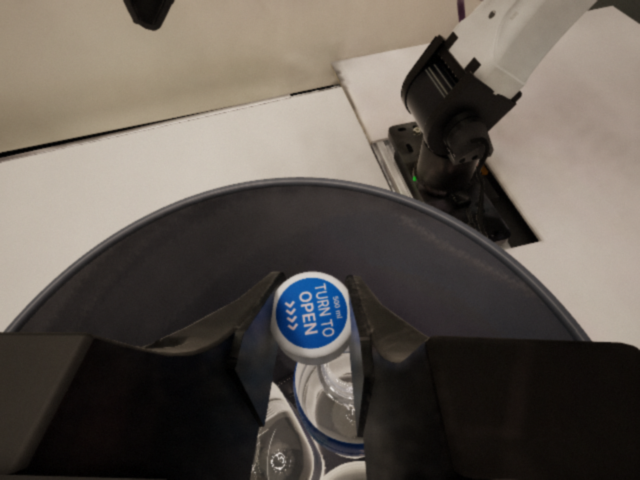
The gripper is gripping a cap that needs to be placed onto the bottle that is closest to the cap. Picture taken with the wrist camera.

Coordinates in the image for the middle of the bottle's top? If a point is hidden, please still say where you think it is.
(353, 354)
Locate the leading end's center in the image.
(314, 322)
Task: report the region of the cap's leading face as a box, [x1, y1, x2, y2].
[273, 283, 354, 365]
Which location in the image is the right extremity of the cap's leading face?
(354, 317)
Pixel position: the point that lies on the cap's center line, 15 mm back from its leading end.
(311, 312)
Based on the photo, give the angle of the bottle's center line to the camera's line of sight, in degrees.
14 degrees
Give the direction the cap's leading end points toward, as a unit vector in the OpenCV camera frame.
[0.04, 0.43, 0.90]
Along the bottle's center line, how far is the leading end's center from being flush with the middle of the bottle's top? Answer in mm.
Unclear when looking along the axis: roughly 8 to 24 mm. A look from the side would help.
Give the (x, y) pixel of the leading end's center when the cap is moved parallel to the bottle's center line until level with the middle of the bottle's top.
(316, 331)
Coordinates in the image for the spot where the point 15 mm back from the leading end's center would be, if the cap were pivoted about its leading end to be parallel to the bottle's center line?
(310, 308)
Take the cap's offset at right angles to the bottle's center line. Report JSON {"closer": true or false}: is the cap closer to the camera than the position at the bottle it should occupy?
{"closer": false}
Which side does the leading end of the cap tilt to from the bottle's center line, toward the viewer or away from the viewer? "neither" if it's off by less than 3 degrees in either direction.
Away
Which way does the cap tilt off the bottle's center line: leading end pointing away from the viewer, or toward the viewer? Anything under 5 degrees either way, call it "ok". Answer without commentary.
Away
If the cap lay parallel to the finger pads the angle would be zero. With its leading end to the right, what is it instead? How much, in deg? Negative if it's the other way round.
0
